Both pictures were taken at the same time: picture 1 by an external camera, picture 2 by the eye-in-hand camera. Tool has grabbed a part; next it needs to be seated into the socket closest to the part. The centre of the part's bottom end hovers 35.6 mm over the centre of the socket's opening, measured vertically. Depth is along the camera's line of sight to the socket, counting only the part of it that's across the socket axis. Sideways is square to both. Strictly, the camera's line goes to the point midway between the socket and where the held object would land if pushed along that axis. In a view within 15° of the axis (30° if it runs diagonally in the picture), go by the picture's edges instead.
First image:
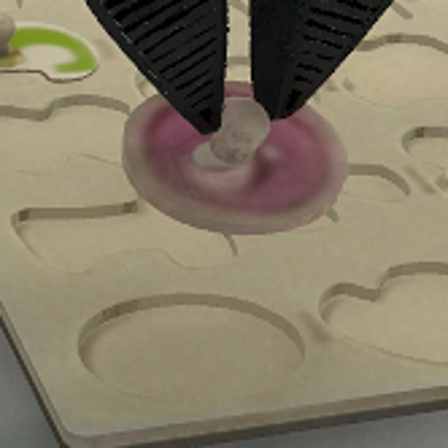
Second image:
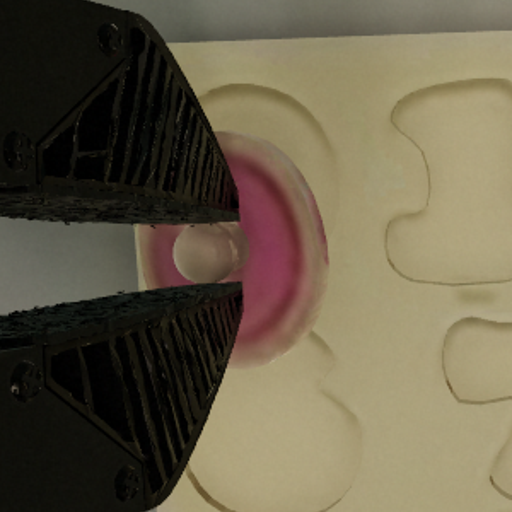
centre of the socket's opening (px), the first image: (191, 344)
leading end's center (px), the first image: (235, 163)
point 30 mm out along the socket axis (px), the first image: (203, 211)
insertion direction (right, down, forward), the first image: [-0.12, 0.86, 0.50]
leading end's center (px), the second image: (234, 249)
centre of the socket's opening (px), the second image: (248, 186)
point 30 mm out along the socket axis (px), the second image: (199, 201)
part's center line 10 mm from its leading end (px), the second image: (199, 258)
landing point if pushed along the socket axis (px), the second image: (286, 225)
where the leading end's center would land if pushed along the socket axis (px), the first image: (220, 320)

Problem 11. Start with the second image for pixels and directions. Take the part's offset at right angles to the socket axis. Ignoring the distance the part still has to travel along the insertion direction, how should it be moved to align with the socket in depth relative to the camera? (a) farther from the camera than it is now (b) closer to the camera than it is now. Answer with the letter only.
a

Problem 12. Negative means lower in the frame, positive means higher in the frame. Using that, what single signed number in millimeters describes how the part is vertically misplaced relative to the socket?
-10.8 mm

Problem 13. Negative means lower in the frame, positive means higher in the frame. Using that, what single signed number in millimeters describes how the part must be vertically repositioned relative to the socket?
+10.8 mm

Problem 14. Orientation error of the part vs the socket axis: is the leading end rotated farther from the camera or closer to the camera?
closer
